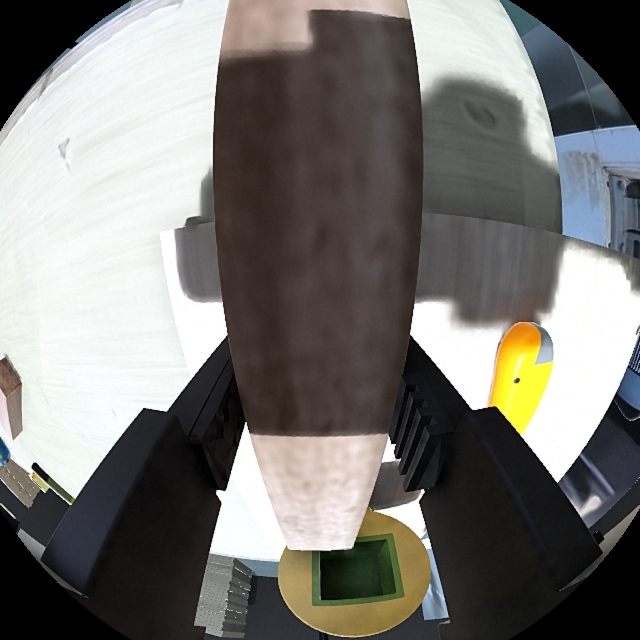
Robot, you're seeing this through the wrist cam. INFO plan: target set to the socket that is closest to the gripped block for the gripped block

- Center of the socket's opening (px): (356, 569)
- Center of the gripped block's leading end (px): (319, 526)
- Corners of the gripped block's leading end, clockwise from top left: (291, 504), (348, 503), (352, 549), (288, 550)
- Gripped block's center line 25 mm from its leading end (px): (319, 508)
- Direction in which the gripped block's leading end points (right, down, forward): [0.00, 0.92, 0.40]

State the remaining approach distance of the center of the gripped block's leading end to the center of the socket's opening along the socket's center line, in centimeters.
Unclear from nearly end-on: probably 0.10 to 1.60 cm. A side view would help.
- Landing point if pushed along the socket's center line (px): (320, 532)

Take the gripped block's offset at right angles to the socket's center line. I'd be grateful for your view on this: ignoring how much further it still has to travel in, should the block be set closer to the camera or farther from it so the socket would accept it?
closer

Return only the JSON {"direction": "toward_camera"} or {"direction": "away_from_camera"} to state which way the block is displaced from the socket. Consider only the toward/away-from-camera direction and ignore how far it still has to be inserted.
{"direction": "away_from_camera"}

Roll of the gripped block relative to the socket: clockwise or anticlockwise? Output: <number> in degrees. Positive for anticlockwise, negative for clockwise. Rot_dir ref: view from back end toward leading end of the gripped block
0

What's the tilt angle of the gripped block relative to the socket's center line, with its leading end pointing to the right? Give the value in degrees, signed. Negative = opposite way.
-1

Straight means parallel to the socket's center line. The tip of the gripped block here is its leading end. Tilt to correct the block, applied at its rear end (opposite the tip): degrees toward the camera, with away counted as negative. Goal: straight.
-2°
